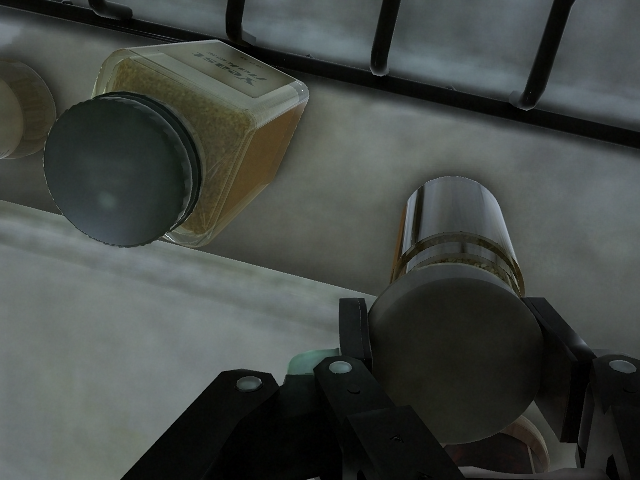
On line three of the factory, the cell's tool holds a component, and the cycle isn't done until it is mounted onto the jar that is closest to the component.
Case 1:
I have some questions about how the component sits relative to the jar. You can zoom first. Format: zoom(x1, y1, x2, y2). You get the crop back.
zoom(280, 80, 610, 410)
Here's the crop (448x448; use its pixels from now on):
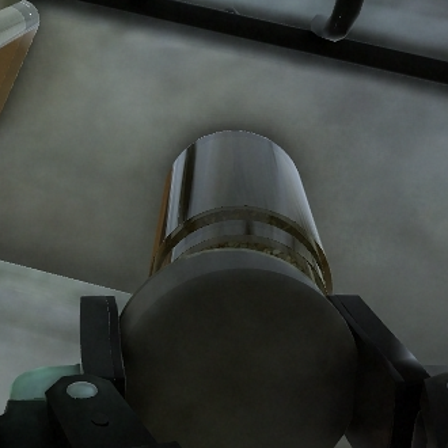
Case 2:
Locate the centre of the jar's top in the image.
(239, 315)
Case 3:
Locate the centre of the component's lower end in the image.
(224, 357)
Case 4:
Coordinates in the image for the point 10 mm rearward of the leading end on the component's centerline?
(234, 378)
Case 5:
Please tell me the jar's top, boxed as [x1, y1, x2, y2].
[152, 234, 331, 390]
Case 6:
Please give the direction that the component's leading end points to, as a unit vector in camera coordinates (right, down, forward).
[0.01, -0.23, 0.97]
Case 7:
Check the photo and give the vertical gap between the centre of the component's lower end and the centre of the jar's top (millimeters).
24 mm
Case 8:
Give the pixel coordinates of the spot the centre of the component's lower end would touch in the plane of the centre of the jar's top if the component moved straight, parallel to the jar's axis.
(222, 302)
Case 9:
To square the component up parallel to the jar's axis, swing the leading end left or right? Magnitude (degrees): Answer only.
Right, 11°
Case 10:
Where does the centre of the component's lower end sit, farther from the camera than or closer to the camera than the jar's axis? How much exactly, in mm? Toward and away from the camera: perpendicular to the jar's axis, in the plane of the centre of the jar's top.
Closer, 3 mm
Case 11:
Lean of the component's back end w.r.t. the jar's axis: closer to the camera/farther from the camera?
Closer
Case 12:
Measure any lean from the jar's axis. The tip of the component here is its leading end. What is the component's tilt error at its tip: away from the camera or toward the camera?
The tip is off by 6° away from the camera.
